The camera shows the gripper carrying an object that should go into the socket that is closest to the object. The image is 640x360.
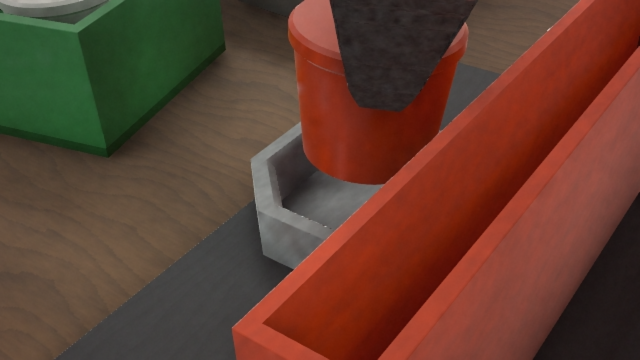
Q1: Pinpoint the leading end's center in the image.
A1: (367, 147)
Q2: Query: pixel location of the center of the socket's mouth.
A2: (360, 169)
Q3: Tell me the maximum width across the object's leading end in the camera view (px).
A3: 130 px
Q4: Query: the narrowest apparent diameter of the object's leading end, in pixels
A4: 72 px
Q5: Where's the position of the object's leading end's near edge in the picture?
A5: (368, 185)
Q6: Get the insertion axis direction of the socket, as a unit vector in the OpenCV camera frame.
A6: [0.04, 0.80, 0.59]
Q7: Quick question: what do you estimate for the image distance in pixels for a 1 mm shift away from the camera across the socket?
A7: 2.3
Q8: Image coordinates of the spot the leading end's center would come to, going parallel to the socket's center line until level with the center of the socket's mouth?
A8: (367, 168)
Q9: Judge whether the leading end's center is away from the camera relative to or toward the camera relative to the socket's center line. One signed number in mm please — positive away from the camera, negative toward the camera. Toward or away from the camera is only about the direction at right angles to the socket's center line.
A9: 0.4
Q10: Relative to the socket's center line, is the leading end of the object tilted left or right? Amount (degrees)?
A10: left, 4°
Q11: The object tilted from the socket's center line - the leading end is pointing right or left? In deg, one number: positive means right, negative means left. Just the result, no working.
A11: -4
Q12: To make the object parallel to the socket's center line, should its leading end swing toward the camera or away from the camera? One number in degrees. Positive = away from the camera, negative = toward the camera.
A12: 0
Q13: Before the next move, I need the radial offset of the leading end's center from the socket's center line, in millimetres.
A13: 1.8 mm
